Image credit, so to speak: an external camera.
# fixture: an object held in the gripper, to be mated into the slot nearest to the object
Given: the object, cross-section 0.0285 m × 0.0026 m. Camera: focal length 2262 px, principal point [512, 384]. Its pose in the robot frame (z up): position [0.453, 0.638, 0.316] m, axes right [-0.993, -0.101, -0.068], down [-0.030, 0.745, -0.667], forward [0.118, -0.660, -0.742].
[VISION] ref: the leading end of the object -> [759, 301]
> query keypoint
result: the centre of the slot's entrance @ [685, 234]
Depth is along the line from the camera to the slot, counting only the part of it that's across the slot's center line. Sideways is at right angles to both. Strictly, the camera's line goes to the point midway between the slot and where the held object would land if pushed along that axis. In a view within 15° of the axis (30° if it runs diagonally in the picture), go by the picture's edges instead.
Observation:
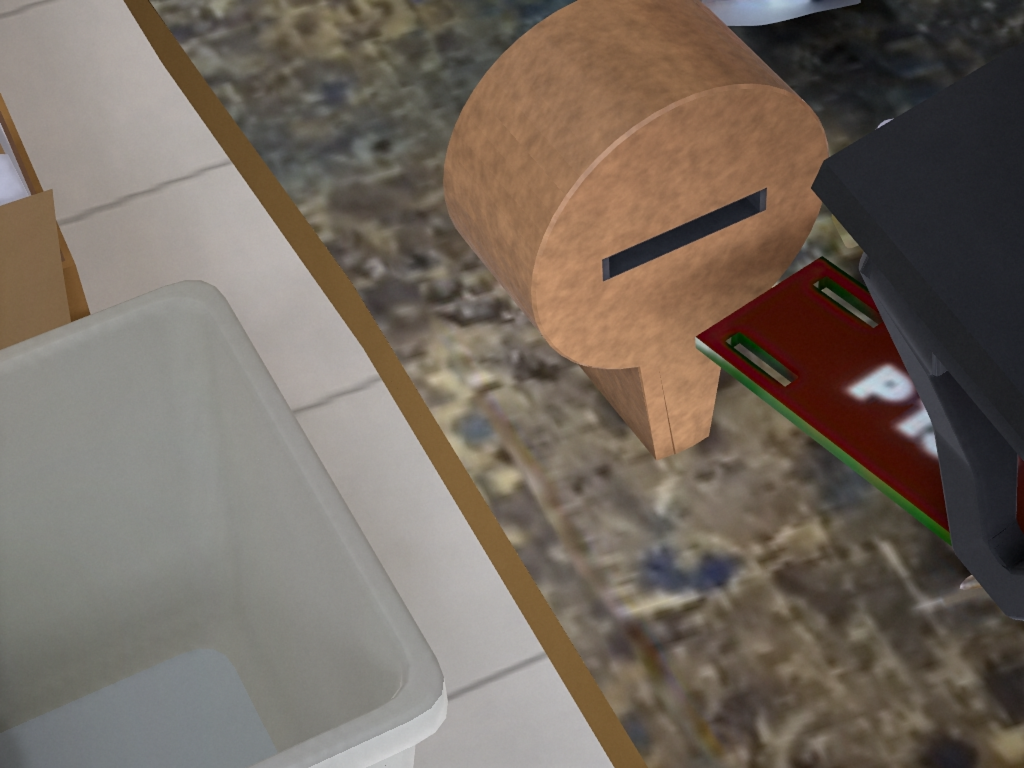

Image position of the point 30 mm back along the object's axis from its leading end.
[888, 396]
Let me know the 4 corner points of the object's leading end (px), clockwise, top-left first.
[695, 336], [822, 255], [821, 267], [695, 347]
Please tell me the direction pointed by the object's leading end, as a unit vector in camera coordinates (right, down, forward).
[-0.62, -0.52, 0.59]
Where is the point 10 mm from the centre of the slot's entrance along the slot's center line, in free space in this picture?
[716, 268]
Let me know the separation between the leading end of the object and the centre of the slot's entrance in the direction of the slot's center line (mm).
22.4 mm
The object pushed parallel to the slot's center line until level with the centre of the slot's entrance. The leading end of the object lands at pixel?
[687, 222]
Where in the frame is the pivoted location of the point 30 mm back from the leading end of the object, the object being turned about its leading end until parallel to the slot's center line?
[864, 415]
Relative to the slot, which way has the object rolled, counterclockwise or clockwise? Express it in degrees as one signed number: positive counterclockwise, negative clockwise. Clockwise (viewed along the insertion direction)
0.3
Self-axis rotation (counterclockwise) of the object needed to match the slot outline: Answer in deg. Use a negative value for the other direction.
-0.3
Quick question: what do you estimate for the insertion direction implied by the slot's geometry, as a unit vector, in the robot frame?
[0.57, -0.82, 0.00]
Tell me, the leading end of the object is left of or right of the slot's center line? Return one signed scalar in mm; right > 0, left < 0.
1.6
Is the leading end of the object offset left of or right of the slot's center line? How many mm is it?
right, 1.6 mm
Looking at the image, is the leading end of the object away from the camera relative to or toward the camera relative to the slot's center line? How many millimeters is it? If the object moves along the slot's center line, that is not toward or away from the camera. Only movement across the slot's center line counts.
toward, 2.0 mm
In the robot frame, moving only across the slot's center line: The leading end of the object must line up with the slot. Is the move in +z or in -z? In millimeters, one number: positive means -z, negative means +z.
2.5
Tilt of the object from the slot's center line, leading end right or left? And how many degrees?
left, 9.3 degrees
